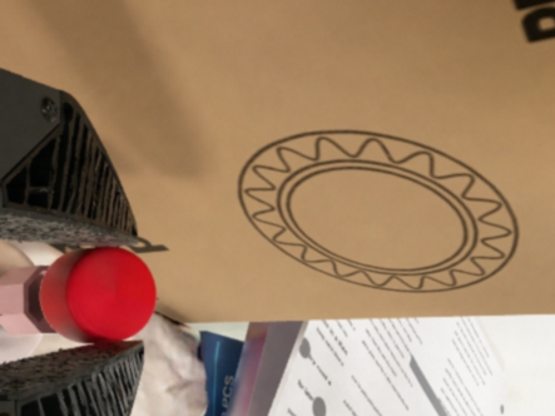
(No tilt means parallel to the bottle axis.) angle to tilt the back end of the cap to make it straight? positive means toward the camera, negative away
-16°
